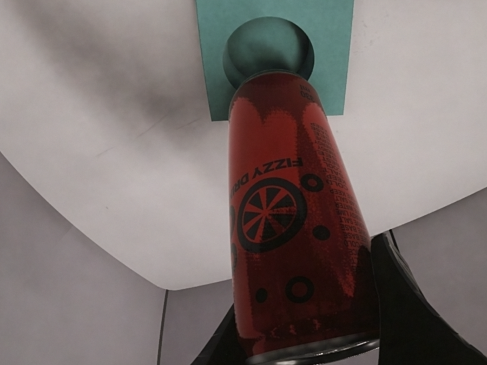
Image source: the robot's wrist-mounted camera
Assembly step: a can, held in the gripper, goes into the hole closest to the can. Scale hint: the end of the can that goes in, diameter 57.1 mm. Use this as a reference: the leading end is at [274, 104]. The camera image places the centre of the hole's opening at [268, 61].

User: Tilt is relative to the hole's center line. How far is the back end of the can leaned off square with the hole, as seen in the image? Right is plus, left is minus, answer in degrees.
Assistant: 4°

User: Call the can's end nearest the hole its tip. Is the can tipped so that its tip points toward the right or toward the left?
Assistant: Its tip points toward the left.

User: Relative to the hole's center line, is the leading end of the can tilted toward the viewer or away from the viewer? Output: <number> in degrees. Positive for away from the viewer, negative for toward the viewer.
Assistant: -5

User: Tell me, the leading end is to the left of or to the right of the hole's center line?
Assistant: Right

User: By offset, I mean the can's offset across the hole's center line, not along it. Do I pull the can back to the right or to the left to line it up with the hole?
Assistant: left

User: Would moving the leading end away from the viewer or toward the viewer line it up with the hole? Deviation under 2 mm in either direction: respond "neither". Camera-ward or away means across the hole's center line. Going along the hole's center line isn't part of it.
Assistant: Toward

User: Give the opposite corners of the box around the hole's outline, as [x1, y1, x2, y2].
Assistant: [222, 16, 314, 101]

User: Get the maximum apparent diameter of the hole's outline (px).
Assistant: 92

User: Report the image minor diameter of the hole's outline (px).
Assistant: 84

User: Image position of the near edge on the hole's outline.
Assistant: [267, 16]

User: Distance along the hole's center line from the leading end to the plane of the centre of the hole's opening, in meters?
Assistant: 0.0105 m

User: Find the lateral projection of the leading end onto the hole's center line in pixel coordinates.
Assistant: [268, 67]

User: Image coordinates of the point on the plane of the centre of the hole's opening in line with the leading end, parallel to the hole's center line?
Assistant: [273, 96]

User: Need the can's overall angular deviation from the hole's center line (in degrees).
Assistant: 7

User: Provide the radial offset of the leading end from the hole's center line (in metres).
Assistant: 0.0258
